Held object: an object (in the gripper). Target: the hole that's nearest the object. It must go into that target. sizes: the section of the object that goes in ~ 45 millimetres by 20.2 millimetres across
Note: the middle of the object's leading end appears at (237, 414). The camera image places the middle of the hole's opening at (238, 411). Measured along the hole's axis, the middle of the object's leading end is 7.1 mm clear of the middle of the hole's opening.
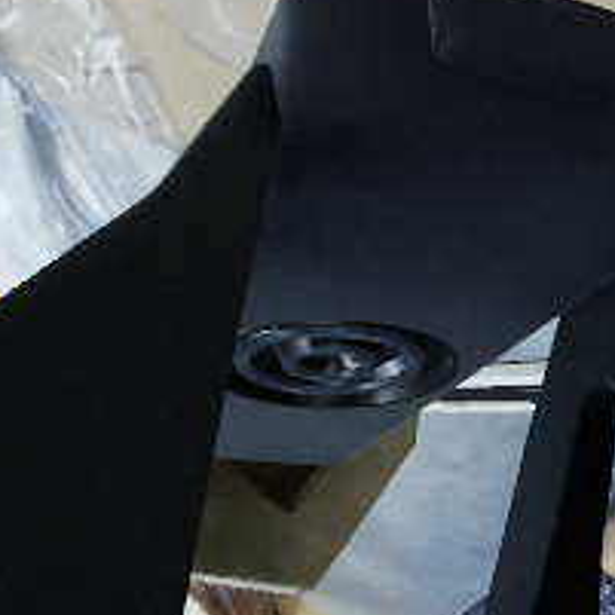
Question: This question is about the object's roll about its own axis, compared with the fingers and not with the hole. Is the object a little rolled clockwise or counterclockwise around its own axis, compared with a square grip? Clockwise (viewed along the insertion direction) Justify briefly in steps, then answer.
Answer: Across its leading end, its midline runs from (150, 405) to (322, 422)
Square in the fingers, that would run from (154, 384) to (319, 443)
So it's rolled about 14° counterclockwise
Final answer: Counterclockwise
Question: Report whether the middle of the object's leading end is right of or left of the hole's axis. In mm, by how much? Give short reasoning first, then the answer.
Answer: Leading end at (237, 414), hole at (238, 411)
Gap along the axis ≈ 7.1 mm
Pushed straight in, it lands at (230, 422)
Its miss has a component of 7.2 px left
Scale that way ≈ 4.47 px/mm
Offset = 7.2 / 4.47 = 1.6 mm
Final answer: 1.6 mm left
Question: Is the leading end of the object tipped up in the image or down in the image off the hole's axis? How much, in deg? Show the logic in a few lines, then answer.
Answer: Leading end at (237, 414)
50 mm back along its center line: (305, 338)
If it were straight, that would be at (306, 344)
The difference has a component of 5.2 px up in the image
At about 5.86 px/mm, that's 5.2 / 5.86 = 0.9 mm
Its tail end leans asin(0.9 / 50) = 1° that way, so its leading end points down in the image
Final answer: 1° down
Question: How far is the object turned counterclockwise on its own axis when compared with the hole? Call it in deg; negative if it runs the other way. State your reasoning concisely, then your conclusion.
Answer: Across its leading end, its midline runs from (150, 405) to (322, 422)
Matched to the hole, that would run from (170, 357) to (306, 470)
So it's rolled about 35° counterclockwise
Final answer: 35
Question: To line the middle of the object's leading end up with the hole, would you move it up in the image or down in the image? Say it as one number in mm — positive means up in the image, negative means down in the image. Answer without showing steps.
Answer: 2.7
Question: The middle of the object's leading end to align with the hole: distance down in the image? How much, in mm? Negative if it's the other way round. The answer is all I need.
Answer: -2.7
